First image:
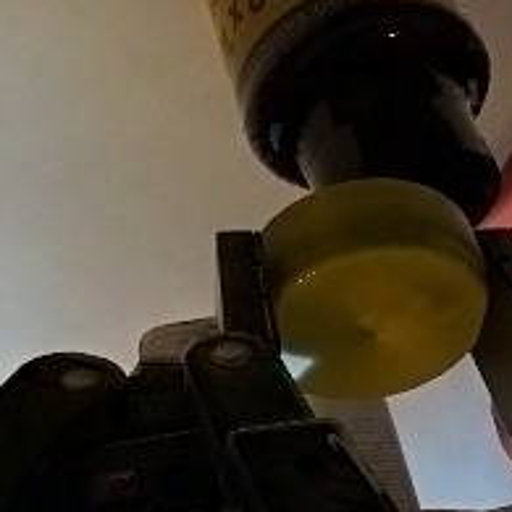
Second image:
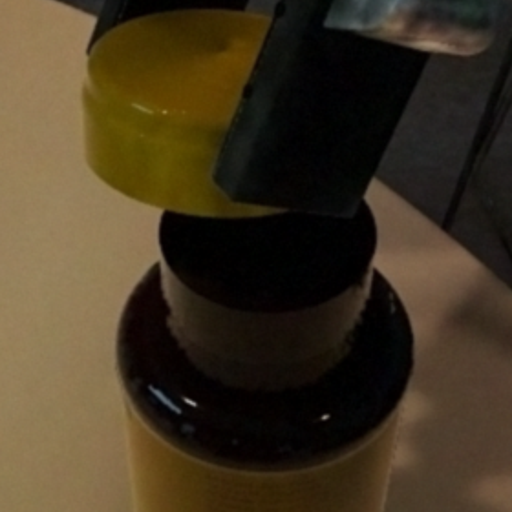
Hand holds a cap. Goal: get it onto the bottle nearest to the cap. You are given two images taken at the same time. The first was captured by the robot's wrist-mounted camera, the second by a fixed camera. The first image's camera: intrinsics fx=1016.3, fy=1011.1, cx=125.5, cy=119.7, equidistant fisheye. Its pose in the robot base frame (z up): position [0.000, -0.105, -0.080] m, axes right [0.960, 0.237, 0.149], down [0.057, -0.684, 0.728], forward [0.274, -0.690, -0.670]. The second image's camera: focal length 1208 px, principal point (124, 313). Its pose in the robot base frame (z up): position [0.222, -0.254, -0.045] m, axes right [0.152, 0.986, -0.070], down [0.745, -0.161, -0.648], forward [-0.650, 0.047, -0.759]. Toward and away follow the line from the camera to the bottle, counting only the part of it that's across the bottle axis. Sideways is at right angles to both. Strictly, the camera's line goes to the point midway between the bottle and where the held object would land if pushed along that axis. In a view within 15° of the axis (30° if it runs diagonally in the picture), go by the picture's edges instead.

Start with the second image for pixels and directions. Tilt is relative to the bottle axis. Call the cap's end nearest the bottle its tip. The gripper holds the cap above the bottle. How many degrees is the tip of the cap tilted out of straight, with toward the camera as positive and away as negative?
+13°
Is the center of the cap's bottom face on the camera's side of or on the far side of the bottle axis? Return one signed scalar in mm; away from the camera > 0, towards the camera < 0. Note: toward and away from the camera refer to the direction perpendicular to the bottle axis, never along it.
9.8
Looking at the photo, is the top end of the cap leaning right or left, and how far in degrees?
Right, 5°
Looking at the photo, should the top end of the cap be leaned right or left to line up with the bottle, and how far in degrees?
Left, 5°
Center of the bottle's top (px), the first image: (417, 211)
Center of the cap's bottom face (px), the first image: (361, 267)
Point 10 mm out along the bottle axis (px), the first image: (435, 256)
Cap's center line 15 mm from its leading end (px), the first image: (375, 333)
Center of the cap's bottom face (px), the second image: (213, 147)
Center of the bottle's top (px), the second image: (267, 229)
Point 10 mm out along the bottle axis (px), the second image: (268, 181)
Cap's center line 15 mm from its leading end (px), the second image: (221, 55)
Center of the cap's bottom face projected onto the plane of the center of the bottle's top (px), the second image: (213, 185)
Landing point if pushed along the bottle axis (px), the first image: (348, 230)
